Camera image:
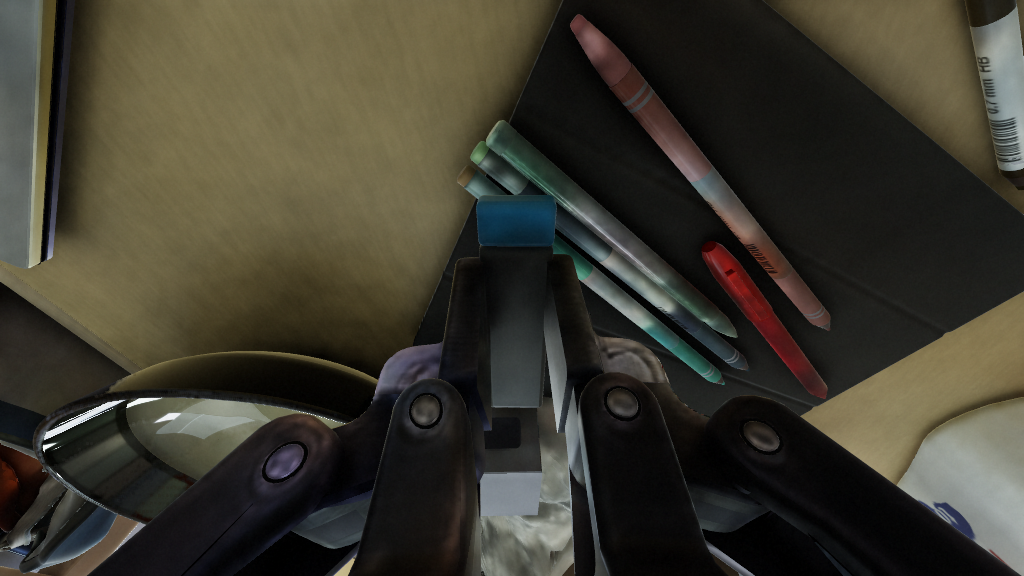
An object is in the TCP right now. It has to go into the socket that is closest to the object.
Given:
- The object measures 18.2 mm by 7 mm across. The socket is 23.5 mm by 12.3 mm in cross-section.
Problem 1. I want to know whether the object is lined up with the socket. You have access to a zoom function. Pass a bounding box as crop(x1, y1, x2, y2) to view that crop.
crop(380, 200, 680, 500)
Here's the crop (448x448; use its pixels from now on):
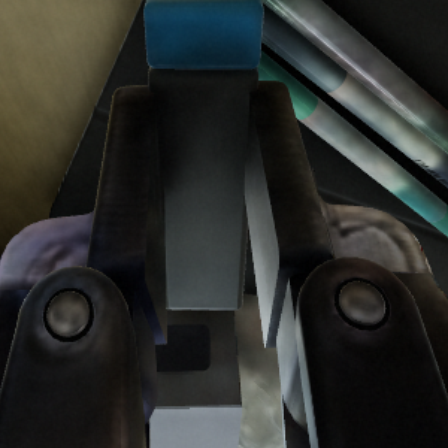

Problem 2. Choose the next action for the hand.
Tilt the object's back end 4 degrees towards the camera, pivoting on its leading end. Shift the object 10 mm left. Then guide it straight in.

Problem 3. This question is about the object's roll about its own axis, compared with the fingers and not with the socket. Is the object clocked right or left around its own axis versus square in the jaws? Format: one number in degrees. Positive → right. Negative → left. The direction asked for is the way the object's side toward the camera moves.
-2

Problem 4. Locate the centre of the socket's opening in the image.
(164, 347)

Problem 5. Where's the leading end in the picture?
(202, 299)

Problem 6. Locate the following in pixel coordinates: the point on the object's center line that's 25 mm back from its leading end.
(202, 220)

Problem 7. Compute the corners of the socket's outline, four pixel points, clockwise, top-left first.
(120, 325), (209, 324), (211, 370), (114, 372)

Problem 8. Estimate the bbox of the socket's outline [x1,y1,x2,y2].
[114, 324, 211, 372]

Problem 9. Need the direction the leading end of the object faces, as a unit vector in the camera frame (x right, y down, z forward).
[0.00, 0.83, 0.56]

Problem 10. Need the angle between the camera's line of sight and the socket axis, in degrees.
29

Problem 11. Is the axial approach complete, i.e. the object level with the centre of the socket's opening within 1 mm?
No

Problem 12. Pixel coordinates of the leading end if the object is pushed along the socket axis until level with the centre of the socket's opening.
(202, 341)

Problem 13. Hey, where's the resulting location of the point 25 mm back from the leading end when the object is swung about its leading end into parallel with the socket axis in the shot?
(202, 227)
